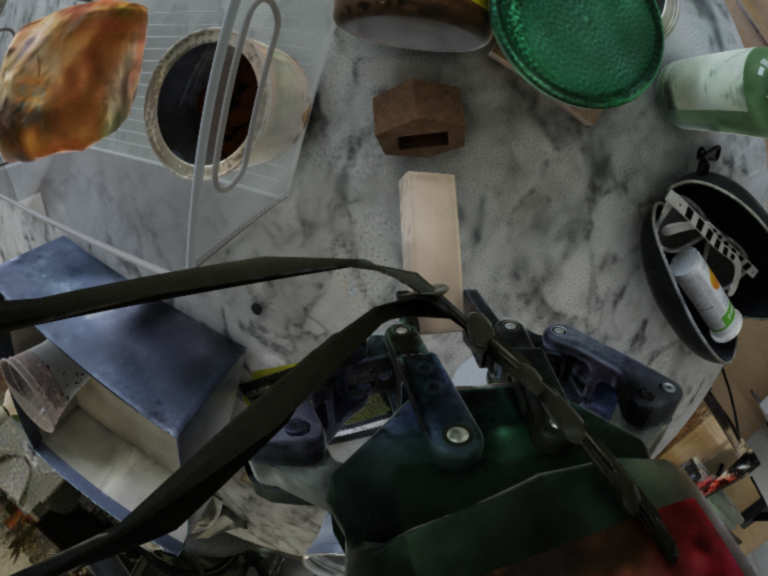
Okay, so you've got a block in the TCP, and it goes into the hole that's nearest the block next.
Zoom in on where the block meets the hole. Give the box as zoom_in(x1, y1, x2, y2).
zoom_in(290, 90, 560, 360)
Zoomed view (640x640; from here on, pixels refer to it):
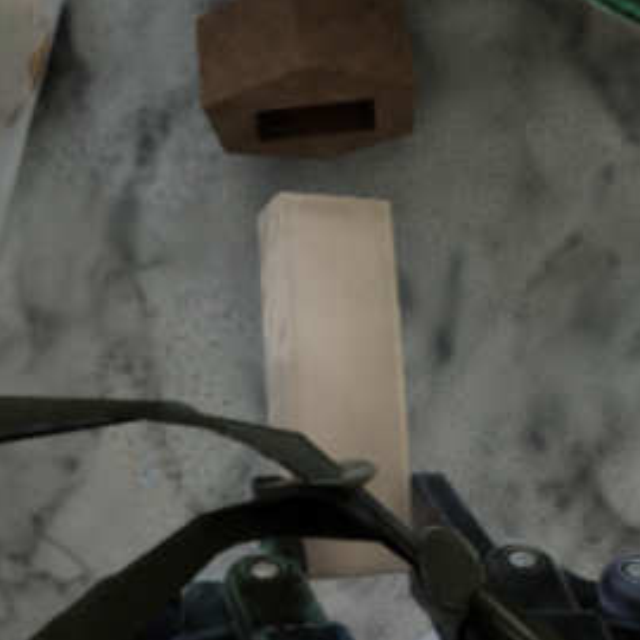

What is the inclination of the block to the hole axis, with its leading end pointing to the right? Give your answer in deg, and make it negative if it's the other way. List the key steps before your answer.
Leading end at [322, 207]
50 mm back along its center line: [338, 446]
If it were straight, that would be at [343, 446]
The difference has a component of 5.2 px to the left
At about 4.99 px/mm, that's 5.2 / 4.99 = 1.0 mm
Its back end leans asin(1.0 / 50) = 1° that way, so its leading end points to the right
Final answer: 1

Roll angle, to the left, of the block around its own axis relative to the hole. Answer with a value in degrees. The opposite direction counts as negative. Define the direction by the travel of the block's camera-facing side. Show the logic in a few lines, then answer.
Across its leading end, its midline runs from [266, 203] to [376, 211]
Matched to the hole, that would run from [264, 212] to [381, 202]
So it's rolled about 26° to the right
Final answer: -26

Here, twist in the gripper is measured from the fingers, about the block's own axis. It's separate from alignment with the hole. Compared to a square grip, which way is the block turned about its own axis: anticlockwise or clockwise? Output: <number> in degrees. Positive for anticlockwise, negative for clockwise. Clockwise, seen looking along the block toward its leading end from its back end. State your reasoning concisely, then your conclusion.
Across its leading end, its midline runs from [266, 203] to [376, 211]
Square in the fingers, that would run from [264, 208] to [380, 207]
So it's rolled about 13° clockwise
Final answer: -13

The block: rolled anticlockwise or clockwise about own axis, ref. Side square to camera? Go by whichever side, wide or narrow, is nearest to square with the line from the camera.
clockwise

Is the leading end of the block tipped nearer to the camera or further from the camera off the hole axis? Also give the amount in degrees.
further, 1°

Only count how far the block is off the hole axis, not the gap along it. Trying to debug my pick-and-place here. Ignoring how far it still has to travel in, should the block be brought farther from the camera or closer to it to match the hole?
Farther

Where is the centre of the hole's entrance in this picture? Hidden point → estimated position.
[314, 121]

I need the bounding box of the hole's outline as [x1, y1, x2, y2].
[247, 98, 376, 142]

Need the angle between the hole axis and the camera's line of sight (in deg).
66°

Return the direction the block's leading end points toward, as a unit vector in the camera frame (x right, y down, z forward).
[-0.04, -1.00, 0.04]

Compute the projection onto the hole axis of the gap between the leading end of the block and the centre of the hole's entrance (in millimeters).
21.3 mm

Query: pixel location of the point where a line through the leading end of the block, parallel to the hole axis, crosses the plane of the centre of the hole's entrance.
[313, 115]

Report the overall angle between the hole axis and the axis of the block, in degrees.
2°
